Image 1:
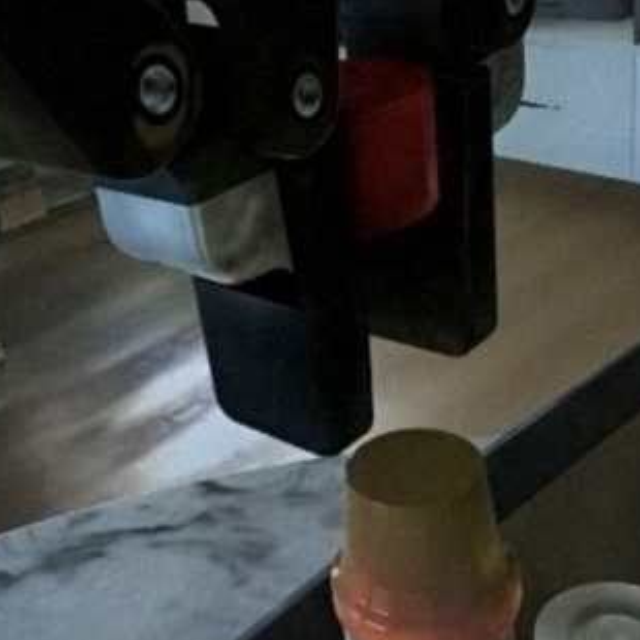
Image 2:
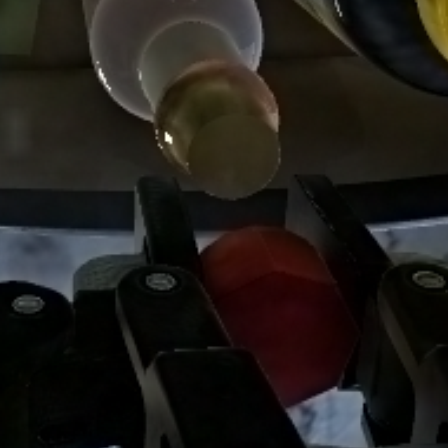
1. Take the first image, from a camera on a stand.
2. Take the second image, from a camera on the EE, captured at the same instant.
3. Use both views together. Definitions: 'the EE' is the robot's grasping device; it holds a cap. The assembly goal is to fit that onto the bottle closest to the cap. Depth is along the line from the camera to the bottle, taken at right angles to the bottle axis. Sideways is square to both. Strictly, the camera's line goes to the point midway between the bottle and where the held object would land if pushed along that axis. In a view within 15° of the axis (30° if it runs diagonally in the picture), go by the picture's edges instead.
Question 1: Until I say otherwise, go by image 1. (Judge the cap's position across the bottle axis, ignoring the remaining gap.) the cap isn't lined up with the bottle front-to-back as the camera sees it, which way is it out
back, away from the camera
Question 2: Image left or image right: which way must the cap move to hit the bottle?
Image right
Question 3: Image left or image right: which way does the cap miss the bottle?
Image left
